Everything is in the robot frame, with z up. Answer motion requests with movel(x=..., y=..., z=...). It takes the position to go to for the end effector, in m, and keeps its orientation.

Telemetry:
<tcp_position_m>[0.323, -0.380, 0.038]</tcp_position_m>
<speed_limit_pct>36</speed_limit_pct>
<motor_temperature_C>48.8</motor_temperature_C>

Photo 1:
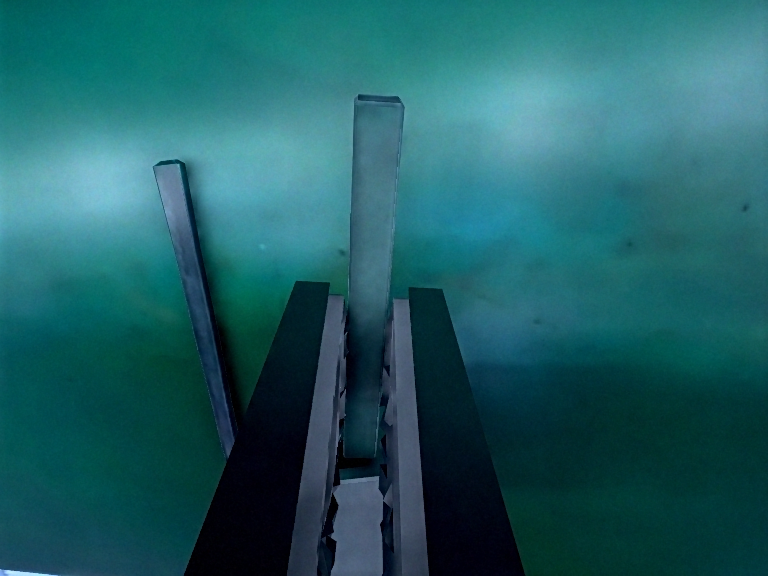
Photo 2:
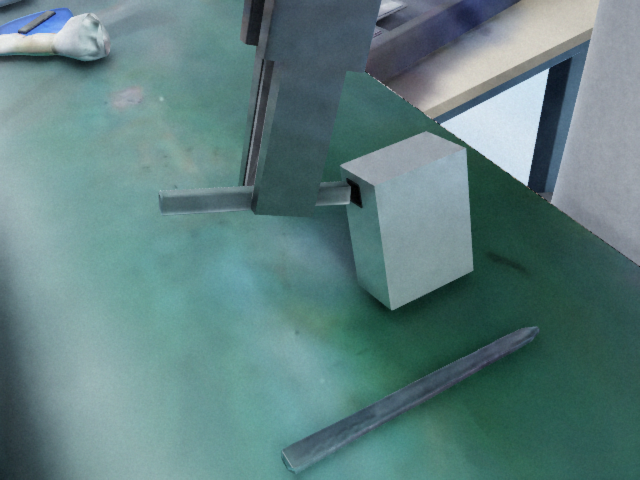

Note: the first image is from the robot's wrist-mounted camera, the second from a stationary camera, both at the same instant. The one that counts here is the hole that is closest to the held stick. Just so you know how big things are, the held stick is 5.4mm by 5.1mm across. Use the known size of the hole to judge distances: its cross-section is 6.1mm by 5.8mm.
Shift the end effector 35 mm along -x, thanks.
movel(x=0.288, y=-0.380, z=0.038)
